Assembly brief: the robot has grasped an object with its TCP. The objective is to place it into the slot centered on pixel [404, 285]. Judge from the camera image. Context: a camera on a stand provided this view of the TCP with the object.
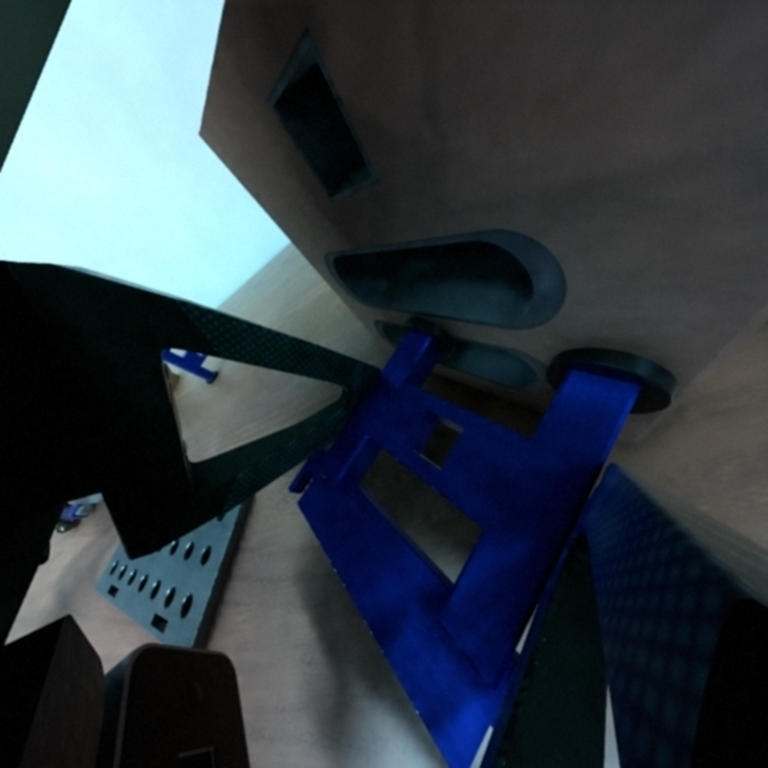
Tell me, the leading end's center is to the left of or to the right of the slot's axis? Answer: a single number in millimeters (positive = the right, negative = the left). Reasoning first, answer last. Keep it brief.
Leading end at [495, 350], slot at [404, 285]
Gap along the axis ≈ 2.1 mm
Pushed straight in, it lands at [499, 344]
Its miss has a component of 111.9 px to the right
Scale that way ≈ 3.1 px/mm
Offset = 111.9 / 3.1 = 36.1 mm
Answer: 36.1

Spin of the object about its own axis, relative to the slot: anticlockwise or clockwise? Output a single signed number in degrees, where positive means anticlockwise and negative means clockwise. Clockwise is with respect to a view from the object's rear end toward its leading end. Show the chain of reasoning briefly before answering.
Across its leading end, its midline runs from [409, 330] to [675, 391]
Matched to the slot, that would run from [409, 331] to [676, 390]
So it's rolled about 1° clockwise
Answer: -1

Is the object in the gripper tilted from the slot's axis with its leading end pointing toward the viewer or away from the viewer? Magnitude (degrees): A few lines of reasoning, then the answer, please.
If it were straight, the object would be seen about 61° from end-on
It's seen about 62° from end-on
Its rear end leans 62 - 61 = 1° away from the viewer, so its leading end points toward the viewer
Answer: 1° toward
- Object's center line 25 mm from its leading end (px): [455, 417]
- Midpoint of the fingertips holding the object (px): [447, 432]
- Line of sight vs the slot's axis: 60°
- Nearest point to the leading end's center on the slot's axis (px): [400, 290]
